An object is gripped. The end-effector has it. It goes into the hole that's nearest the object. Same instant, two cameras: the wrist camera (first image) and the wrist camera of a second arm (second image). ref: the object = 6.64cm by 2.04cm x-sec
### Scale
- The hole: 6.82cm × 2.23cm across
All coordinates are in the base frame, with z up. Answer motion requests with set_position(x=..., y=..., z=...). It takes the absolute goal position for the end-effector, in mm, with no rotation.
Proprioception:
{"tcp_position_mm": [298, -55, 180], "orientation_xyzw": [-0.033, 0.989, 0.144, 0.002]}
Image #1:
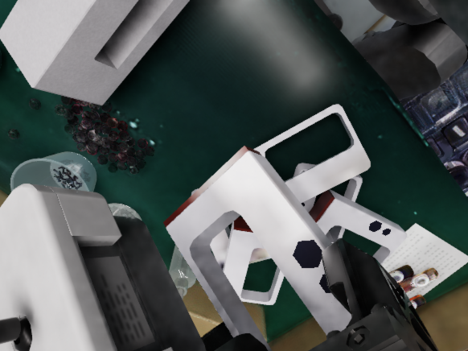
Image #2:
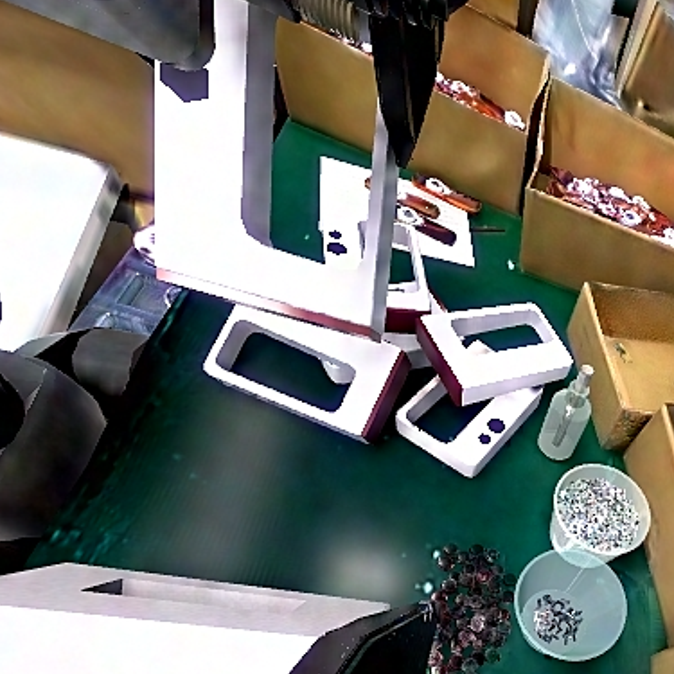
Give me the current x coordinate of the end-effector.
298
